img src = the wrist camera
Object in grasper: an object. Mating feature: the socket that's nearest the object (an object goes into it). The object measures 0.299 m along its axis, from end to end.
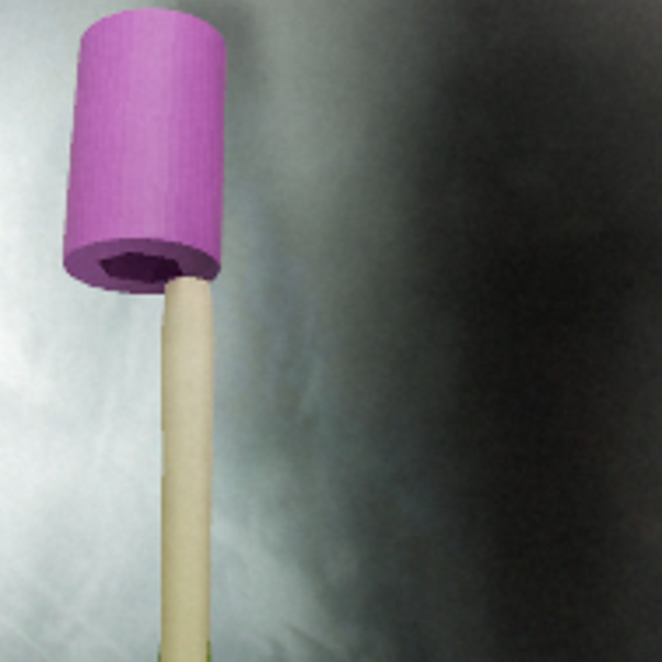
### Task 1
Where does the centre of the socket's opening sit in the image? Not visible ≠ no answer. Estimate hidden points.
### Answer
(141, 268)
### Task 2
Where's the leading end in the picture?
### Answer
(188, 278)
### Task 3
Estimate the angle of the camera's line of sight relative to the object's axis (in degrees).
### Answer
60.9
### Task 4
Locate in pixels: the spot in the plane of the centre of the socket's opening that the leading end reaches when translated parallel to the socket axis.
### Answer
(190, 241)
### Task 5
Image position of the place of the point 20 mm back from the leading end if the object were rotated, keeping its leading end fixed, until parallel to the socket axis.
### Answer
(184, 431)
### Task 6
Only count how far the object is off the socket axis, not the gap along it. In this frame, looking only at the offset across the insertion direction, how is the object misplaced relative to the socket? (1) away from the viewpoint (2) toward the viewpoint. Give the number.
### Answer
2
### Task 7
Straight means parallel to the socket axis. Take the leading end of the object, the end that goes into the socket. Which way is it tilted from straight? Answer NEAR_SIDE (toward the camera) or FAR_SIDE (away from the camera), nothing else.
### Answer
FAR_SIDE
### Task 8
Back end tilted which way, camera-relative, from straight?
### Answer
Toward the camera.
